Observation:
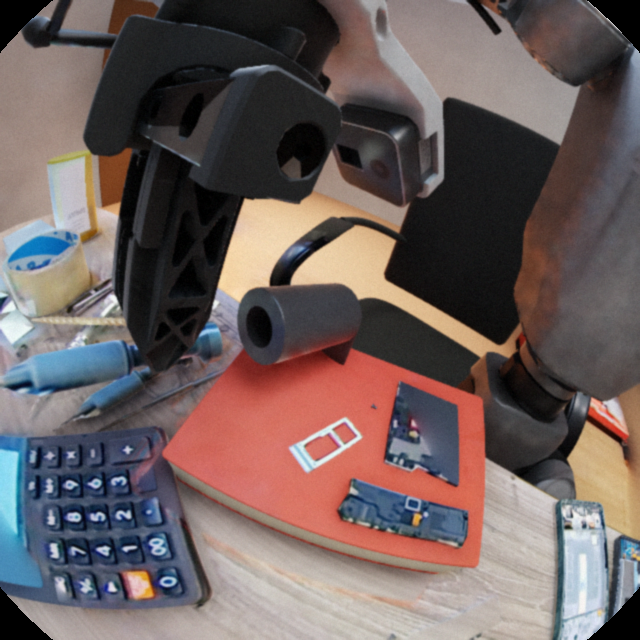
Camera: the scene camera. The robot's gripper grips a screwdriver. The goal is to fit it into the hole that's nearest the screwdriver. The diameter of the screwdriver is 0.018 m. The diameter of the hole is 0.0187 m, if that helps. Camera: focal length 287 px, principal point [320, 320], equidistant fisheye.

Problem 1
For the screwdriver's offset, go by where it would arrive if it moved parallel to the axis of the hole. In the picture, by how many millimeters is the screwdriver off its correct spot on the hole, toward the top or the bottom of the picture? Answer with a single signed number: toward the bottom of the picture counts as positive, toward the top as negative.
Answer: +2.2 mm
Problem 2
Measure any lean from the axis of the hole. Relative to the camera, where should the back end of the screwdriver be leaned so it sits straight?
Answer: Toward the camera
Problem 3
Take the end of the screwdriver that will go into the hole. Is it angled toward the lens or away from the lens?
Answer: Toward the lens
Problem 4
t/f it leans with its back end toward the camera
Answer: false
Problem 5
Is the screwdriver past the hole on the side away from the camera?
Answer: Yes
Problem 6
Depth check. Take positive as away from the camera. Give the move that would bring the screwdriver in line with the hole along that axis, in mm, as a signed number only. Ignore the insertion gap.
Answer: -9.8
